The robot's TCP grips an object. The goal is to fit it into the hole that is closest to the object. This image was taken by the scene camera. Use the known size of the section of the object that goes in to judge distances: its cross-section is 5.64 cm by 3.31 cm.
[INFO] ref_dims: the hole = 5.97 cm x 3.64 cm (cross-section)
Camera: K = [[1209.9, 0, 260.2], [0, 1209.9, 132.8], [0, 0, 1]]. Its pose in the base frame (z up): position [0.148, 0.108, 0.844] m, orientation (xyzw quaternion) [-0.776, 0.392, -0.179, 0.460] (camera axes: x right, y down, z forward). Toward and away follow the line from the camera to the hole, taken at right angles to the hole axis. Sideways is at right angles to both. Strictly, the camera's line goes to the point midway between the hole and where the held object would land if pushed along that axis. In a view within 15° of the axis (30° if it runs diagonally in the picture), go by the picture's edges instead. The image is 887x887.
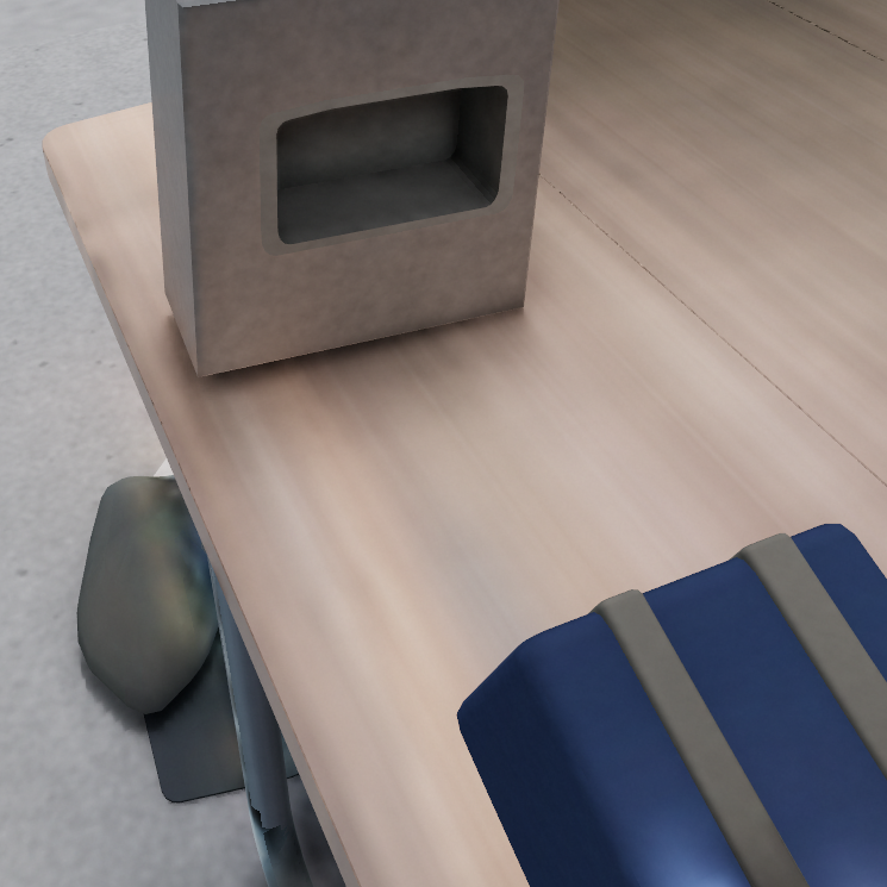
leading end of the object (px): [645, 608]
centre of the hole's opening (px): [393, 163]
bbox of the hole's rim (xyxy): [276, 79, 509, 247]
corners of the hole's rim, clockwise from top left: [276, 117], [509, 79], [497, 205], [277, 247]
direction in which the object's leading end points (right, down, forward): [-0.36, -0.74, 0.57]
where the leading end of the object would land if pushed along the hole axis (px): [319, 142]

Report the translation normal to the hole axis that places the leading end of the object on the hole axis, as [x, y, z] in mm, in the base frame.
[15.3, -10.2, -11.0]

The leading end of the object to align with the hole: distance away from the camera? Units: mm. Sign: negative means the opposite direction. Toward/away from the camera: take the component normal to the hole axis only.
18

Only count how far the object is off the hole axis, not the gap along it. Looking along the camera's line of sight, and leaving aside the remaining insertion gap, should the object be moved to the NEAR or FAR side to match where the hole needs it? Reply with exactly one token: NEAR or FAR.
FAR

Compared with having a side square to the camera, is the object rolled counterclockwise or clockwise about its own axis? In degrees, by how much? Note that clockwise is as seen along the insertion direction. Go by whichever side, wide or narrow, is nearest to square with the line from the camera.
33° clockwise

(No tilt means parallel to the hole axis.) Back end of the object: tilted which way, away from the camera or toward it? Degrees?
Away from the camera, 21°

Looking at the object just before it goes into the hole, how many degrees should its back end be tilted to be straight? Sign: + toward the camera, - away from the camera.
+21°

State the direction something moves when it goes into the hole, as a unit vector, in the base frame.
[0.56, 0.83, 0.00]

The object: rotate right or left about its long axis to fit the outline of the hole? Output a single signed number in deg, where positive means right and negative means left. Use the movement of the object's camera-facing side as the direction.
-5

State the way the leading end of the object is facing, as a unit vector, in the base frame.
[0.46, 0.81, 0.37]
